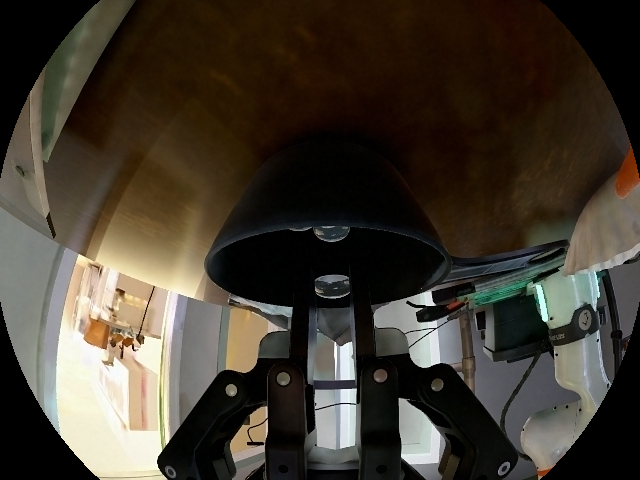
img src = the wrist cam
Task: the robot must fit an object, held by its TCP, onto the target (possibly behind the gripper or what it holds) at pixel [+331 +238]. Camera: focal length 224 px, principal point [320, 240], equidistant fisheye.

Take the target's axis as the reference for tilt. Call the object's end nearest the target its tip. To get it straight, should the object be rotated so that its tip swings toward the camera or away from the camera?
Away from the camera
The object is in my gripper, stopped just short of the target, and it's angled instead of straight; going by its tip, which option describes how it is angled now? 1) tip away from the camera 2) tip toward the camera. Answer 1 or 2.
2
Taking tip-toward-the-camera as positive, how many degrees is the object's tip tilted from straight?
4 degrees
